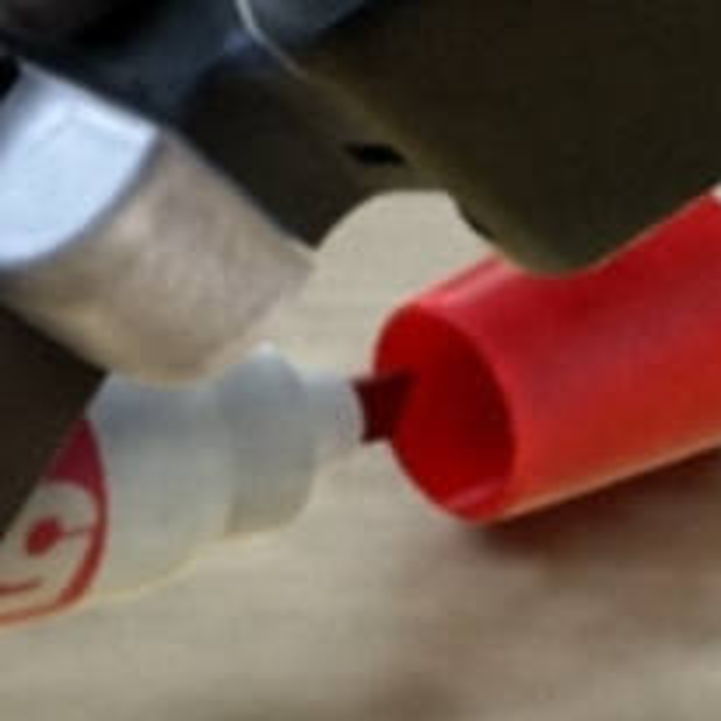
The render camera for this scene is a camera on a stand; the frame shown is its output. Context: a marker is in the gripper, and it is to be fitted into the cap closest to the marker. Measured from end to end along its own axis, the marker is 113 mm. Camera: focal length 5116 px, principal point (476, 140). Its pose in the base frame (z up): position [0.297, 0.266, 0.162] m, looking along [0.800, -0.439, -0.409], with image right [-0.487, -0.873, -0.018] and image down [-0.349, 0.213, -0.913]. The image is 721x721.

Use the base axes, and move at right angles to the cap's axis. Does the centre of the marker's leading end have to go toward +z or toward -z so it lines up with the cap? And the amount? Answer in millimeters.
-z, 2 mm
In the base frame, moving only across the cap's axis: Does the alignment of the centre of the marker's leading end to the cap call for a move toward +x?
No
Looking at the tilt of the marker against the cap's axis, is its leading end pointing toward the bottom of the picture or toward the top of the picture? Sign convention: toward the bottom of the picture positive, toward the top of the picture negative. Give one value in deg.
9
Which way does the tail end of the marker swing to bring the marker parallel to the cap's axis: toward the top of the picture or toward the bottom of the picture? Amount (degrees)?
Down, 9°
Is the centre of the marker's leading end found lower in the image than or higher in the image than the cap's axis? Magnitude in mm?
Higher, 2 mm
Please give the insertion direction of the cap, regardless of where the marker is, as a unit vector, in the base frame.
[0.23, -0.97, 0.00]
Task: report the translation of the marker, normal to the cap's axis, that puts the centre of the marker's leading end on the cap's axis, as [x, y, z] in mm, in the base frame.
[-1.3, -0.3, -2.1]
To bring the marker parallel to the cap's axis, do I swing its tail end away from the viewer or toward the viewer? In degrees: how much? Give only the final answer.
Away, 4°
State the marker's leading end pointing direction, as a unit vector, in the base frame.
[0.20, -0.96, -0.17]
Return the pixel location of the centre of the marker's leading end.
(406, 388)
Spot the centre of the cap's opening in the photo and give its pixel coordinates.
(445, 412)
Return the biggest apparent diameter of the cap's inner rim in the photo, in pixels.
211 px
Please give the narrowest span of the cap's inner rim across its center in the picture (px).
124 px
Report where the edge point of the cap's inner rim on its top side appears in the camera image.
(404, 314)
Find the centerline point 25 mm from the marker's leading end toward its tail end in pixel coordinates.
(101, 451)
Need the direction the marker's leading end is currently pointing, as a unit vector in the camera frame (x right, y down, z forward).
[0.75, -0.12, 0.65]
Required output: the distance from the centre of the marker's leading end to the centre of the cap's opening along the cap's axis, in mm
2 mm
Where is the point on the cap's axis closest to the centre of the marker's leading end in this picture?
(420, 423)
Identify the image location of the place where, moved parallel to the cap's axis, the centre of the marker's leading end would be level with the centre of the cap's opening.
(431, 378)
